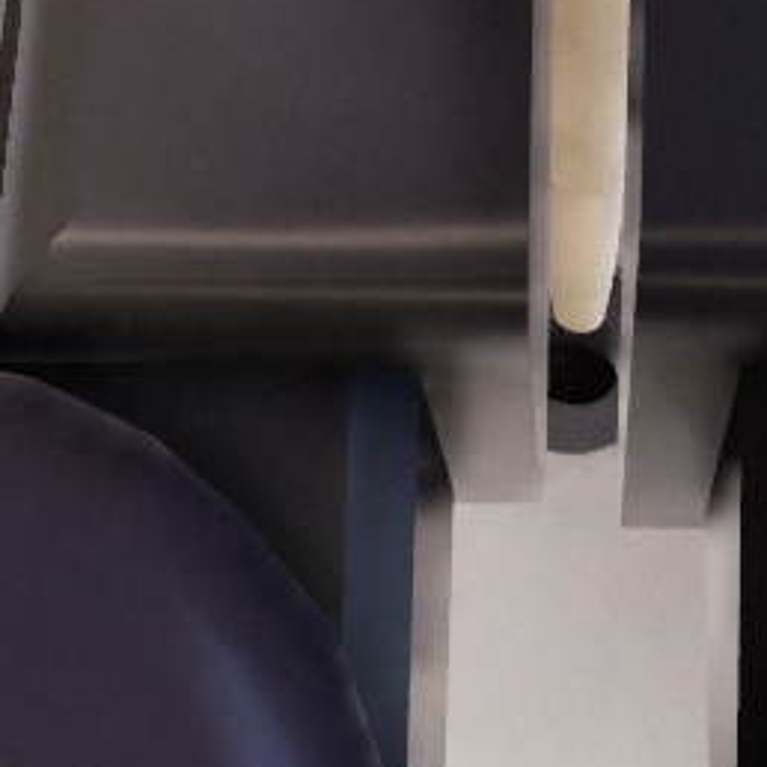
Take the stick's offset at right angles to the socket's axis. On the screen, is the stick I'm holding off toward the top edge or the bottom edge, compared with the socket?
top
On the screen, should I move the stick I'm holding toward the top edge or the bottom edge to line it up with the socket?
bottom
